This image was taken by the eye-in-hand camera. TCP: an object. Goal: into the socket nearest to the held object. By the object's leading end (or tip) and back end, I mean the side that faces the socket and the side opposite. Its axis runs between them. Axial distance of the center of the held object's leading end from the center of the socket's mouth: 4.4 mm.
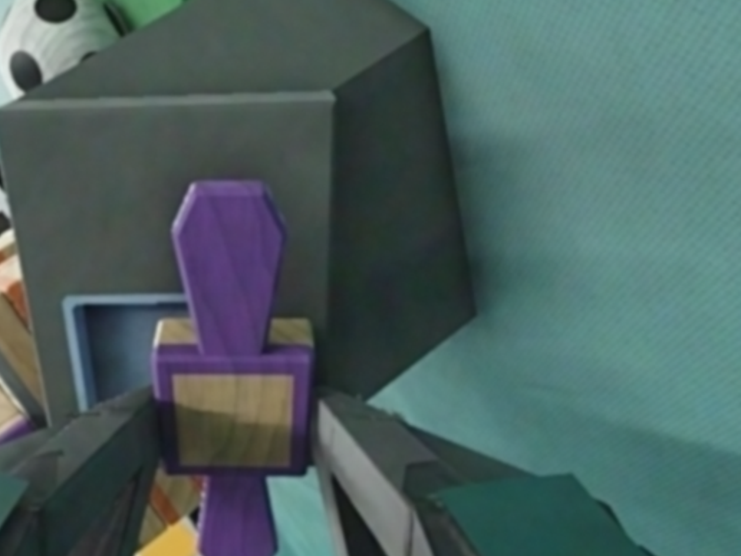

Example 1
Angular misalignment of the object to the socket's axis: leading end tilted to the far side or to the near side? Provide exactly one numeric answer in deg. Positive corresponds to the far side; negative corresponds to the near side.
-8.1
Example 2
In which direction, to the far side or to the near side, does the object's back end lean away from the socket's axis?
far side
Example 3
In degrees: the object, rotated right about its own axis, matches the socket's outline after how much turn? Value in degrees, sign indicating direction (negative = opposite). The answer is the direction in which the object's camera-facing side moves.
-1.4
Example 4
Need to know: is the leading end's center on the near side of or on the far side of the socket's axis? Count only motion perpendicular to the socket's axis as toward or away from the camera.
near side
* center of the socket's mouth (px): (156, 374)
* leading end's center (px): (236, 378)
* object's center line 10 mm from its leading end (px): (234, 405)
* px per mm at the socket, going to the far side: 3.9
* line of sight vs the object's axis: 34.6°
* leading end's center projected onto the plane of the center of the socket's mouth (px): (237, 370)
